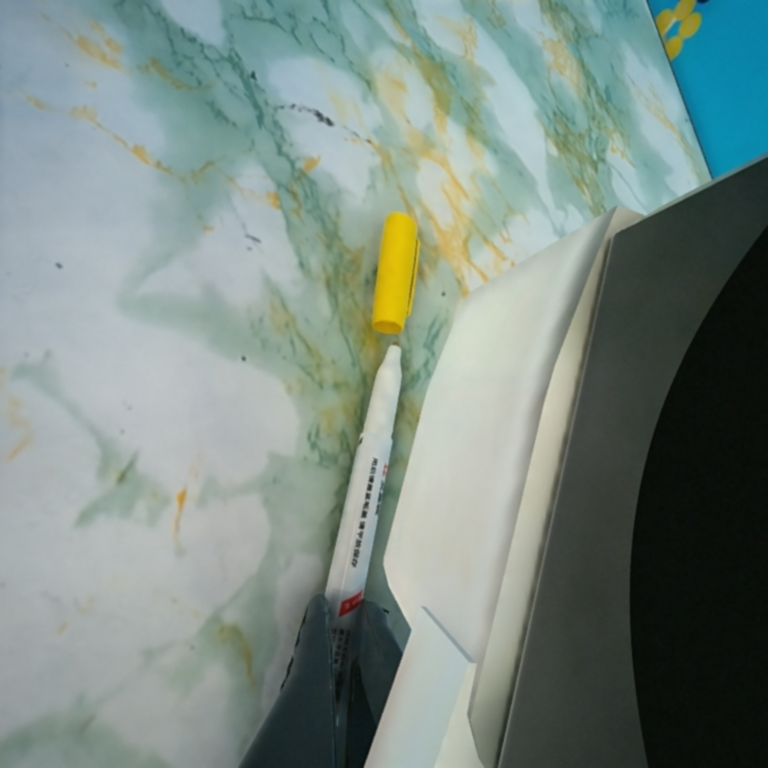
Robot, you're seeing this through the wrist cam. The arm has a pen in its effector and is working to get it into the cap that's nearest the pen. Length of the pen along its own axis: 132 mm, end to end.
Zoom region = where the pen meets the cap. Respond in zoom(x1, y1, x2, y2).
zoom(330, 260, 480, 410)
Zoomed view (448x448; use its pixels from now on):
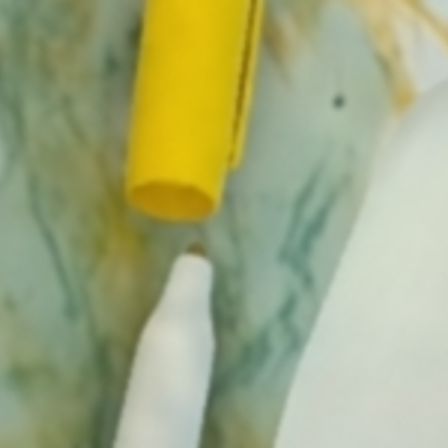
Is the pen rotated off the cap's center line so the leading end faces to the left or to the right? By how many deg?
4 deg right
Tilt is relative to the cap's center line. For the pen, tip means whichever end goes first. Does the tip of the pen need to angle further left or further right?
Further left
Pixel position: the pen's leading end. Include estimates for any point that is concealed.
[198, 242]
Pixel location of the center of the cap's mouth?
[171, 201]
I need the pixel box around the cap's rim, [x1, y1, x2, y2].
[130, 182, 213, 220]
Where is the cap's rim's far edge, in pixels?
[170, 219]
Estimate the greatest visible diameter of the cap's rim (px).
84
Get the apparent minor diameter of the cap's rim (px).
36
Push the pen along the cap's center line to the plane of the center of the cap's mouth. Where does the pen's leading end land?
[202, 205]
